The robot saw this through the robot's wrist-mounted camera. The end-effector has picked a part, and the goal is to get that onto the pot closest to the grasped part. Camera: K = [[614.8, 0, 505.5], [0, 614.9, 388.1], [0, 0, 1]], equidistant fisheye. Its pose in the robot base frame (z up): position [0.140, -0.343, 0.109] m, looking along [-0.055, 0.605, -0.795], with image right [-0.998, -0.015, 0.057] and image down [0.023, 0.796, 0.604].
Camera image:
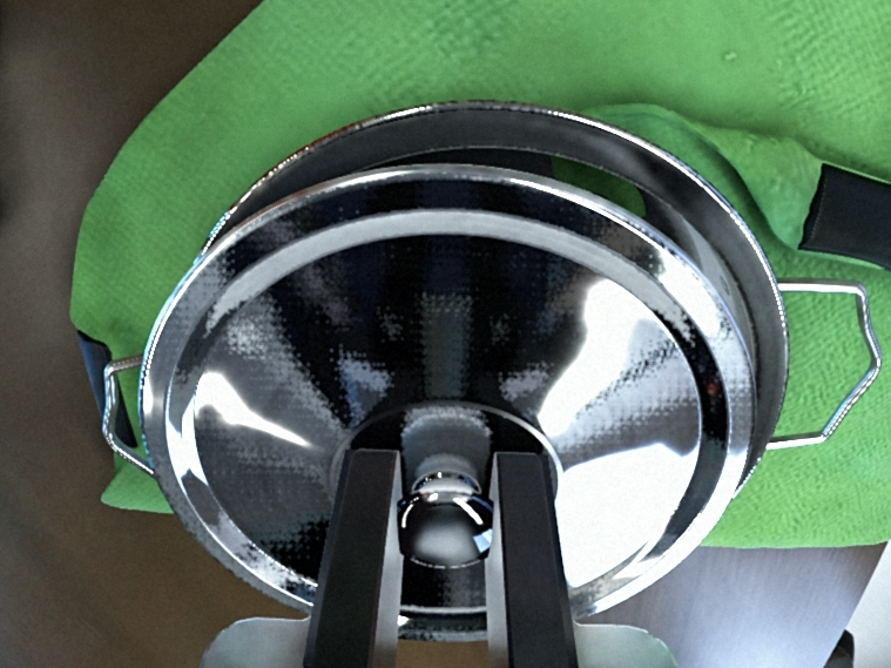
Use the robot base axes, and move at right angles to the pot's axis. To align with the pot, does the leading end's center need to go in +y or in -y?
-y
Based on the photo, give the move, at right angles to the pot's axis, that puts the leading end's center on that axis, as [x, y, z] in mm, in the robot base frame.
[-6.0, -4.7, 0.0]
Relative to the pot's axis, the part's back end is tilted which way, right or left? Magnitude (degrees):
0 deg
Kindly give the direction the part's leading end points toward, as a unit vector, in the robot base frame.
[0.01, -0.01, -1.00]
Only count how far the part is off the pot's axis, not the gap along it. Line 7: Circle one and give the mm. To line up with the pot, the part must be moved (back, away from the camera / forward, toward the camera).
Forward, toward the camera, 4.8 mm
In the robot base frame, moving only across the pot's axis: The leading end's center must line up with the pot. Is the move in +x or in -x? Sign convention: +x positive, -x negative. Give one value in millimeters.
-6.0
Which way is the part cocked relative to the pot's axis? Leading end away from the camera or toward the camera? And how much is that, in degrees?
0 deg
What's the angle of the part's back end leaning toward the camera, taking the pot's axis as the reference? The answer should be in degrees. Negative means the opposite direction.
0
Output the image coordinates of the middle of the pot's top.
(484, 435)
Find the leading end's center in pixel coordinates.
(446, 474)
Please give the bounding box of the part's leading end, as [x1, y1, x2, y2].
[145, 161, 752, 632]
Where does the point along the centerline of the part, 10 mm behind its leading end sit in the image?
(446, 524)
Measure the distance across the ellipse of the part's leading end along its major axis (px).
608 px
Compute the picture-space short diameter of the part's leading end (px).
468 px
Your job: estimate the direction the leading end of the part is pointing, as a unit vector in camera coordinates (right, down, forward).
[-0.06, -0.61, 0.79]
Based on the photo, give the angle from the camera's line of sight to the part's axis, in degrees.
46 deg
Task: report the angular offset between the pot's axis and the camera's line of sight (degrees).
42 deg
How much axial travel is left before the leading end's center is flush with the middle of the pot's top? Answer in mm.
3.7 mm
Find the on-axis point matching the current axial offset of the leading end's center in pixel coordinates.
(484, 451)
